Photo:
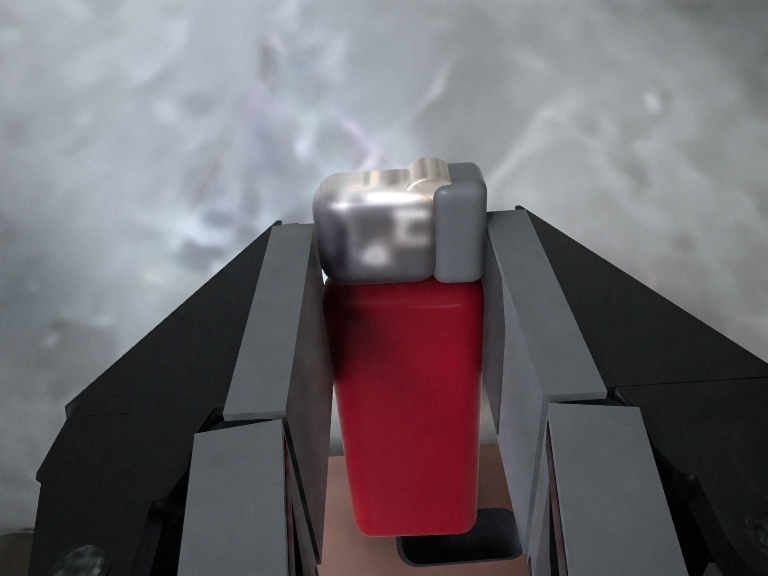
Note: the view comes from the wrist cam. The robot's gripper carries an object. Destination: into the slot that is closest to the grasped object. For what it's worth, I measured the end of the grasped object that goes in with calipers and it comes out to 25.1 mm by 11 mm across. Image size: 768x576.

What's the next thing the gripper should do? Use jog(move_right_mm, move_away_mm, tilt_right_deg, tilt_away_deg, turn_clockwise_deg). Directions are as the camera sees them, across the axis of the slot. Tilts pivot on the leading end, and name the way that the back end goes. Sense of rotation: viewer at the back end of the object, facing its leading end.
jog(9.6, 2.7, 0, 0, -3)
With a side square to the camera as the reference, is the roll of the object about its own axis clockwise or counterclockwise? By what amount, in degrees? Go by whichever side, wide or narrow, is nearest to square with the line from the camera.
0 degrees
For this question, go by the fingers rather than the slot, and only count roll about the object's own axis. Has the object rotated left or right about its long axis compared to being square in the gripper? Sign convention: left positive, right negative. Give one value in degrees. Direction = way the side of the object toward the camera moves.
1
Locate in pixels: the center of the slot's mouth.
(459, 536)
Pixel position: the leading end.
(415, 519)
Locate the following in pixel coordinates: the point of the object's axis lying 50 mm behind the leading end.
(406, 335)
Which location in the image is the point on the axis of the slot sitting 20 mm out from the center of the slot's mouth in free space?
(461, 478)
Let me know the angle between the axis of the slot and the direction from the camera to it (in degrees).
33 degrees
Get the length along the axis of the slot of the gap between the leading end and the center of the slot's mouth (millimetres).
10 mm
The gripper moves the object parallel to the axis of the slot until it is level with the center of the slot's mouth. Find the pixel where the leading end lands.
(416, 546)
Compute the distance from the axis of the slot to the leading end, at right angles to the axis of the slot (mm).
10 mm
